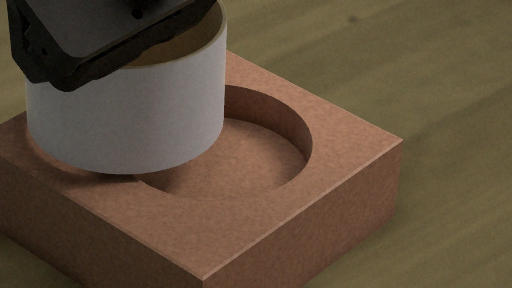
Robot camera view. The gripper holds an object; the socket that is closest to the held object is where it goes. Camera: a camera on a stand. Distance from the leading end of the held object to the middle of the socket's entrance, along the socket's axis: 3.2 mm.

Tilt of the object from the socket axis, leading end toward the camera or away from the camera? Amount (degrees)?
toward, 1°
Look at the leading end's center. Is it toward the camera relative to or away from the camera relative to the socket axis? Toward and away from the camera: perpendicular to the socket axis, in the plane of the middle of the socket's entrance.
away
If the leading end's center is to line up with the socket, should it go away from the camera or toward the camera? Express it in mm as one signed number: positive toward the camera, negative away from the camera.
10
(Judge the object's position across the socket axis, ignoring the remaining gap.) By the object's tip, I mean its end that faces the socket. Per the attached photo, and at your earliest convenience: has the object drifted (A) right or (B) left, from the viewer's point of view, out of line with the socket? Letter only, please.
B
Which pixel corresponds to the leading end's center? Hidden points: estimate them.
(125, 116)
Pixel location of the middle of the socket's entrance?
(212, 138)
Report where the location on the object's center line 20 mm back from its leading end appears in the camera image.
(125, 75)
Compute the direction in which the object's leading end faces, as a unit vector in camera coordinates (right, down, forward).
[-0.04, 0.82, 0.57]
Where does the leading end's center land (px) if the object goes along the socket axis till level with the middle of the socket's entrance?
(125, 123)
